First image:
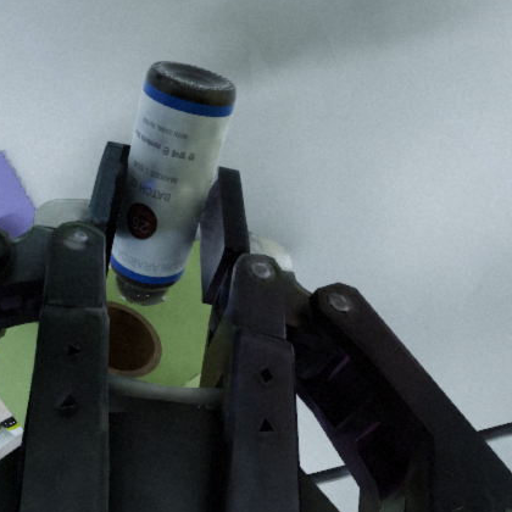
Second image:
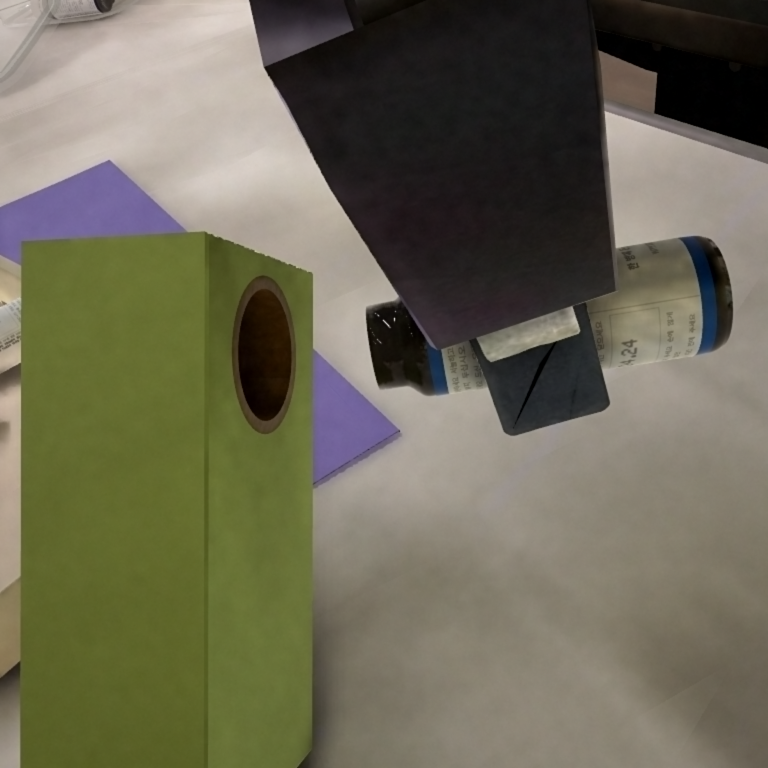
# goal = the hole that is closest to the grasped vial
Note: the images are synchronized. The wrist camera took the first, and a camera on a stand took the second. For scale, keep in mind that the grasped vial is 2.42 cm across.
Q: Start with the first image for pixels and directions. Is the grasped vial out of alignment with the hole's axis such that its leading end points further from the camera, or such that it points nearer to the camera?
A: further
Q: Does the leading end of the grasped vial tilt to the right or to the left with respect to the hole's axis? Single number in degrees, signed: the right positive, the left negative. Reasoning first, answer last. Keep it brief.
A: Leading end at [141, 286]
50 mm back along its center line: [176, 146]
If it were straight, that would be at [214, 159]
The difference has a component of 39.0 px to the left
At about 3.62 px/mm, that's 39.0 / 3.62 = 10.8 mm
Its tail end leans asin(10.8 / 50) = 12° that way, so its leading end points to the right
Answer: 12
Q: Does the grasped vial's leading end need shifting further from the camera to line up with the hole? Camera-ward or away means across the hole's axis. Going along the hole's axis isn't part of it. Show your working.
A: The first image: leading end at [141, 286], hole at [117, 336]
The second image: leading end at [374, 347], hole at [267, 355]
Let g be the gap along the axis, d the offset away from the first image's camera, and s the offset to the right in the first image
s ≈ -1.5 mm
In the first image it looks 17.2 mm out along the axis: 0.74 g + 0.67 d = 17.2
In the second image it looks -1.3 mm across the axis (down is positive): 0.92 d + 0.38 s = -1.3
Solving: g = 24.0 mm, d = -0.8 mm
Answer: yes
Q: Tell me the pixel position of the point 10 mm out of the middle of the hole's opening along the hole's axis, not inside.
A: [128, 316]
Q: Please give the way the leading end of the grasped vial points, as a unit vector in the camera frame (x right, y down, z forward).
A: [-0.25, 0.84, 0.48]
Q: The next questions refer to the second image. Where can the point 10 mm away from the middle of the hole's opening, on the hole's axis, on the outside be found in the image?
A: [310, 354]
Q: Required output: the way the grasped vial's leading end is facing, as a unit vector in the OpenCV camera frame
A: [-0.98, 0.16, 0.10]
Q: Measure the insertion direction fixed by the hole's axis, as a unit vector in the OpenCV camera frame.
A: [-0.96, 0.00, 0.26]
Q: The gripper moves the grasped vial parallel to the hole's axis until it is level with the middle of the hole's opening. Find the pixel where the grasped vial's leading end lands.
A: [268, 349]
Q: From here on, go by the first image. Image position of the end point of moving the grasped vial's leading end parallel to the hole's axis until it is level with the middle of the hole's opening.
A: [112, 335]
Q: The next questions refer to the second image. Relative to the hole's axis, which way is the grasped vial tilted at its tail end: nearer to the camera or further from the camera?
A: further
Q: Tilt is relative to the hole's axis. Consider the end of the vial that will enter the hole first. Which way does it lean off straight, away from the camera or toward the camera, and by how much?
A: Toward the camera, 10°
